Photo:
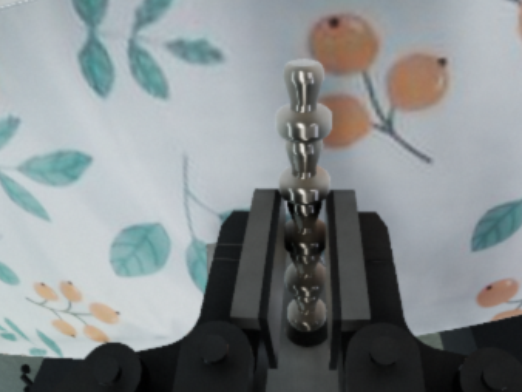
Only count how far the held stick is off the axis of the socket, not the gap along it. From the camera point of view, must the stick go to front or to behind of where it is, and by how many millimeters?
To front, 1.5 mm
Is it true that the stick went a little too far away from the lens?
Yes
